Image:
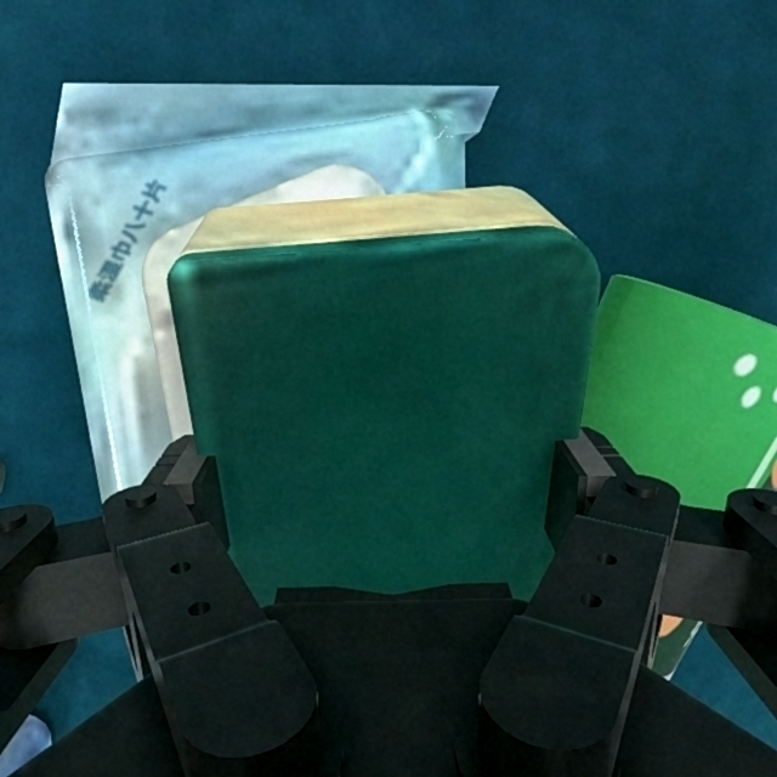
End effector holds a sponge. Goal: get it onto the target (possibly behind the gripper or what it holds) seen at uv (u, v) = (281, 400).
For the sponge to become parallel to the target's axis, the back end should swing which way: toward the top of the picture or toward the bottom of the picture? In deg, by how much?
14.8 deg up
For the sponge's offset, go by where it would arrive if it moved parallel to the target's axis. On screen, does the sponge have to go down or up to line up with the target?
Down
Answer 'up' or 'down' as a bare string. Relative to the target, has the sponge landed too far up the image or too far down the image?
up
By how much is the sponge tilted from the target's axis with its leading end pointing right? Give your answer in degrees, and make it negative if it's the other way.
-1.5
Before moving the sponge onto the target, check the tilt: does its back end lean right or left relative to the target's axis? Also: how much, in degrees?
1.5 deg right
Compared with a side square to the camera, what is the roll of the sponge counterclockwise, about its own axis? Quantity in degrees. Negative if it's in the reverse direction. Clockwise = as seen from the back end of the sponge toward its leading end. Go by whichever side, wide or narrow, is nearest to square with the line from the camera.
-4.6
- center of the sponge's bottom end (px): (379, 408)
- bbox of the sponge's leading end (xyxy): [194, 184, 548, 576]
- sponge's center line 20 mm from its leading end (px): (385, 453)
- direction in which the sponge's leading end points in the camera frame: [-0.07, -0.48, 0.87]
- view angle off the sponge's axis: 30.8 deg
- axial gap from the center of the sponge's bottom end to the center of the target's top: 18.5 mm
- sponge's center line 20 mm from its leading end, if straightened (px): (383, 433)
